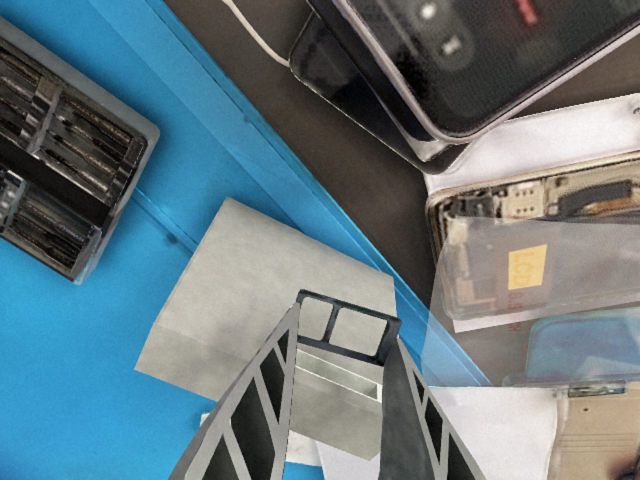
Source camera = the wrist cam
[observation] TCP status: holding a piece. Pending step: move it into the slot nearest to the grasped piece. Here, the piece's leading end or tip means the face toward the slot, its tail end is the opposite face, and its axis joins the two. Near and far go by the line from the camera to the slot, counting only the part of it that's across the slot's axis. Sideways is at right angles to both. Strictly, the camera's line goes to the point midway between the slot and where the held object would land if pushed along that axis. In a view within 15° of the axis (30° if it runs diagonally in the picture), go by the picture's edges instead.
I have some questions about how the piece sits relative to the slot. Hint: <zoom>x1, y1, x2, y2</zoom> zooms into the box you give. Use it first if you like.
<zoom>140, 160, 460, 480</zoom>
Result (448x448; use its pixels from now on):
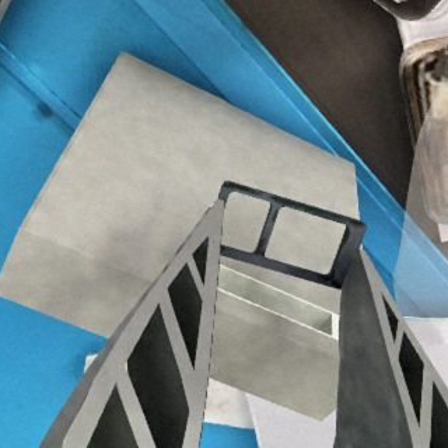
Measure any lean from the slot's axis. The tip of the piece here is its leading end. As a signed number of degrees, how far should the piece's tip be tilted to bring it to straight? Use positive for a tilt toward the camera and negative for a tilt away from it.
-23°
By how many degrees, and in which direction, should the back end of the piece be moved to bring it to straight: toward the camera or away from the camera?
23°, toward the camera
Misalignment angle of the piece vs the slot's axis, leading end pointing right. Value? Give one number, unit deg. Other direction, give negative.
18
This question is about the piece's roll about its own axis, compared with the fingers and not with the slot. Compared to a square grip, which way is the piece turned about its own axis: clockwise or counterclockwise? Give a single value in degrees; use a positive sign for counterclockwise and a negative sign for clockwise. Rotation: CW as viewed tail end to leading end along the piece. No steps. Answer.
-2
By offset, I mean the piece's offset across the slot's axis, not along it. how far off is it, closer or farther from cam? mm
closer, 12 mm
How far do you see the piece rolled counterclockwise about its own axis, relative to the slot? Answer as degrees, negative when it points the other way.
6
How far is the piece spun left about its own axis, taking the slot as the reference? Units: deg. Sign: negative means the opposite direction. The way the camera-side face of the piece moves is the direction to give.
-6
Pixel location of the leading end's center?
(274, 271)
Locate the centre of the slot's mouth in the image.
(264, 295)
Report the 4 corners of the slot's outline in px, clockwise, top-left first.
(196, 255), (331, 313), (332, 336), (191, 276)
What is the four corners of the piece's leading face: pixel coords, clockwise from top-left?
(200, 250), (341, 288), (343, 290), (201, 253)
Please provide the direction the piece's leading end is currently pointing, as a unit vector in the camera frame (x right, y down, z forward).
[-0.34, 0.94, 0.07]
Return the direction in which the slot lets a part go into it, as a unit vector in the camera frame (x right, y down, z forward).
[-0.46, 0.73, 0.51]
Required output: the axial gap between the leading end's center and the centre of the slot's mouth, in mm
18
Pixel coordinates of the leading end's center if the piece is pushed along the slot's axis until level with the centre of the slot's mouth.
(233, 322)
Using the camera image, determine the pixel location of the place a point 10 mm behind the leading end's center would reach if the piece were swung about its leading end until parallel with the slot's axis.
(299, 239)
